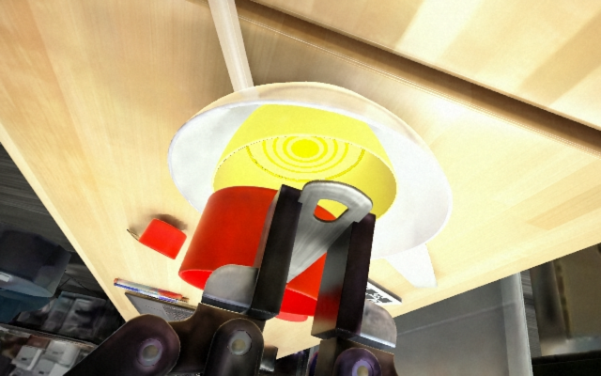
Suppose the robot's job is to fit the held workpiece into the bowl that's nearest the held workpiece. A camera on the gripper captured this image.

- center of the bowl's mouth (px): [303, 203]
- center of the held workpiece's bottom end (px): [276, 217]
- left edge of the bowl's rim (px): [172, 173]
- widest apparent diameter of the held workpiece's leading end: 137 px
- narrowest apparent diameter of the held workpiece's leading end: 50 px
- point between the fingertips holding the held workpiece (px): [320, 210]

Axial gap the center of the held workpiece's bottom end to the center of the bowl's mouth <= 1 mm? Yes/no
no
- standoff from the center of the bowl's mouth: 14.3 mm
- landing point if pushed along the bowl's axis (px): [281, 198]

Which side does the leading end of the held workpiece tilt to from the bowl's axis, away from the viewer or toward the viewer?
toward

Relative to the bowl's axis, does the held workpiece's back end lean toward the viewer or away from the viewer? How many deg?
away, 5.7°
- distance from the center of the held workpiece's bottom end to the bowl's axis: 14.6 mm
